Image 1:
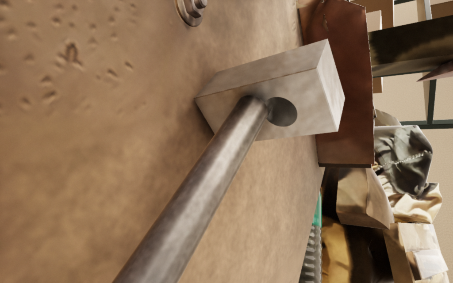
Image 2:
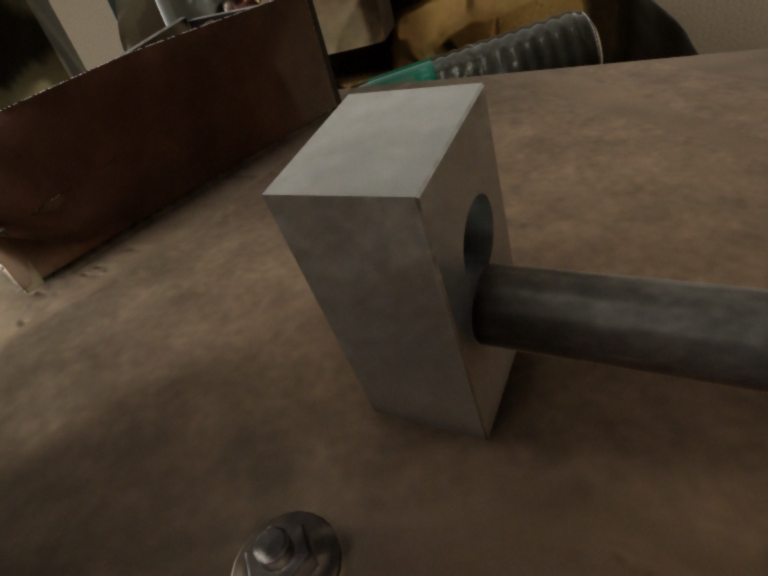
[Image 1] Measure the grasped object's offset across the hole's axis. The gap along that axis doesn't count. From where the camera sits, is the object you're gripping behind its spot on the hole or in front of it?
Behind

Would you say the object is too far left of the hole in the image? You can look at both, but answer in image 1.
Yes

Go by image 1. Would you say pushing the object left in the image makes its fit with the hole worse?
Yes

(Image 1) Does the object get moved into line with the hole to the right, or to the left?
right
